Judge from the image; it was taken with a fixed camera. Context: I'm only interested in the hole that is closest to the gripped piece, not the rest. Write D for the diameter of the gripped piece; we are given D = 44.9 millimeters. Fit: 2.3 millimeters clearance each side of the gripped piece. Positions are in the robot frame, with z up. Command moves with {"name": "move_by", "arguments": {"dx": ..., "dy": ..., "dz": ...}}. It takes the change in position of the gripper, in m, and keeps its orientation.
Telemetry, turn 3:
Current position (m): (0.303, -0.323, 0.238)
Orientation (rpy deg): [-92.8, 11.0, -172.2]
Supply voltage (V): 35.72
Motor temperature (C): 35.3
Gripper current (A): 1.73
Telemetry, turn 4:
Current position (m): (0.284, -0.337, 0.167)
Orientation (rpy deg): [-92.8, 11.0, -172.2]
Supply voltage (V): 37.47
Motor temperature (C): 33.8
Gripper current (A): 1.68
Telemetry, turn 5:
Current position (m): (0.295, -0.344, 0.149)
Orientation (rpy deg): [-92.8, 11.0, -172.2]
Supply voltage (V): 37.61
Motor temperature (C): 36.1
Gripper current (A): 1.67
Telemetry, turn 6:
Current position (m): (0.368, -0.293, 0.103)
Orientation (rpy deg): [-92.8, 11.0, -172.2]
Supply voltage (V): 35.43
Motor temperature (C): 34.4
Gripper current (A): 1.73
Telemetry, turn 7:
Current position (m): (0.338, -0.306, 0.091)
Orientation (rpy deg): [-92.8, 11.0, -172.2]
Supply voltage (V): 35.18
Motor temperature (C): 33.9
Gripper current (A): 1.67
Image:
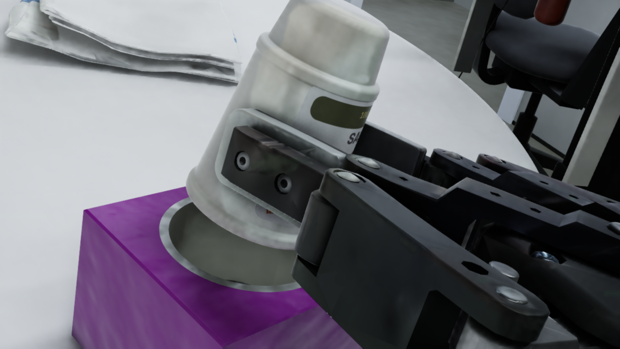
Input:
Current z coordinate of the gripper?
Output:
0.091

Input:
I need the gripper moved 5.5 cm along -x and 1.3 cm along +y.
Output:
{"name": "move_by", "arguments": {"dx": -0.055, "dy": 0.013, "dz": 0.000}}

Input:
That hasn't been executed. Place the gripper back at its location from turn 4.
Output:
{"name": "move_by", "arguments": {"dx": -0.054, "dy": -0.031, "dz": 0.076}}
